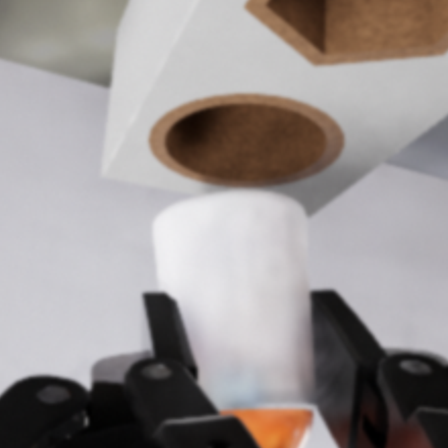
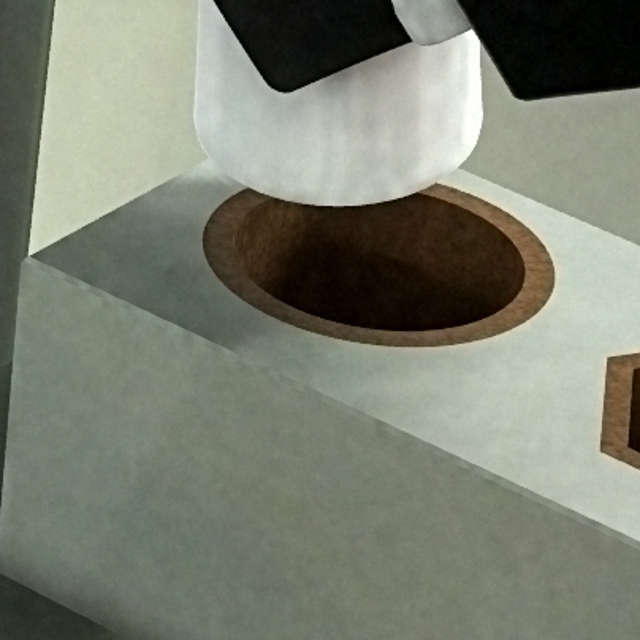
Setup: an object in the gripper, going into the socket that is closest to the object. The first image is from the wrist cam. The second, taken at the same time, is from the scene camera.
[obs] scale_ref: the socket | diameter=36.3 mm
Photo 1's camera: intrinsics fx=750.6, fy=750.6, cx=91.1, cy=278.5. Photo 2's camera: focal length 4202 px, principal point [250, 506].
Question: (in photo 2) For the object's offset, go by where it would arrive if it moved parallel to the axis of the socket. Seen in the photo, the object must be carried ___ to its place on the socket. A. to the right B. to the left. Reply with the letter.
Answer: A
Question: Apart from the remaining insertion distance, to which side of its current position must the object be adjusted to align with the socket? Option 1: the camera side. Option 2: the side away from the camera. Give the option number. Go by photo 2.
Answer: 1
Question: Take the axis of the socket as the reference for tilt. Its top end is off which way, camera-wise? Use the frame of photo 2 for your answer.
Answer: Toward the camera.
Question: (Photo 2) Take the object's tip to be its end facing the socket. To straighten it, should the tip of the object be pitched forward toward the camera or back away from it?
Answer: The tip should be pitched forward toward the camera.
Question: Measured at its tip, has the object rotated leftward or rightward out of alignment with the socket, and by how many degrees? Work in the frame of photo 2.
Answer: Rightward, 5.9°
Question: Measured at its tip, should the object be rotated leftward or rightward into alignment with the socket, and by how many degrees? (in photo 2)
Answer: Leftward, 5.9°
